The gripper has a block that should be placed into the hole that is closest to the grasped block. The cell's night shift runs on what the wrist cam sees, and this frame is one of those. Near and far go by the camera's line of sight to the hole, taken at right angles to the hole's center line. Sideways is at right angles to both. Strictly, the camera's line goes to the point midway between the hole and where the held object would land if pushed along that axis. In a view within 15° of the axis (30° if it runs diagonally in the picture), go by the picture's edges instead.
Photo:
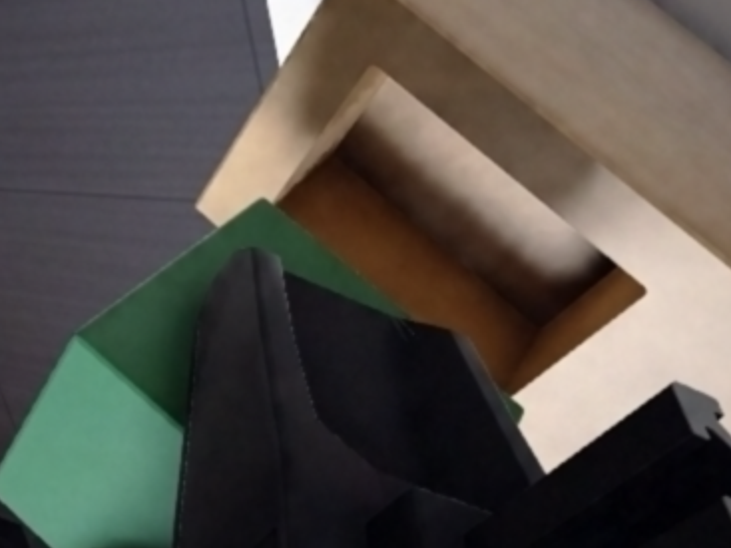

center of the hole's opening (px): (435, 248)
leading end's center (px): (332, 366)
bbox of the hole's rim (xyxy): [263, 62, 650, 412]
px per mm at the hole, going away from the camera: 6.0
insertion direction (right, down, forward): [0.56, -0.49, 0.67]
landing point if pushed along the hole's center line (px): (414, 266)

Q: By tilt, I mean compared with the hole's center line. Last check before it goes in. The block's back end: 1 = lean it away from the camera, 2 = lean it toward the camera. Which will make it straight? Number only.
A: 1

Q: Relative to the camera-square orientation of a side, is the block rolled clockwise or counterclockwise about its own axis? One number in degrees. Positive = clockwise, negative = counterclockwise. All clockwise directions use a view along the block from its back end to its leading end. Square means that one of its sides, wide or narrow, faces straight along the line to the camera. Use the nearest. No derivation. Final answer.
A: +0.3

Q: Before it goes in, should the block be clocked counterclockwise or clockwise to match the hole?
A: clockwise

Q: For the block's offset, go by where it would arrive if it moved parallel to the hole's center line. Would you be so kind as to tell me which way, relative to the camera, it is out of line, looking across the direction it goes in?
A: Away from the camera

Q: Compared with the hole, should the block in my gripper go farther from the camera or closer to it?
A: It should go closer to the camera.
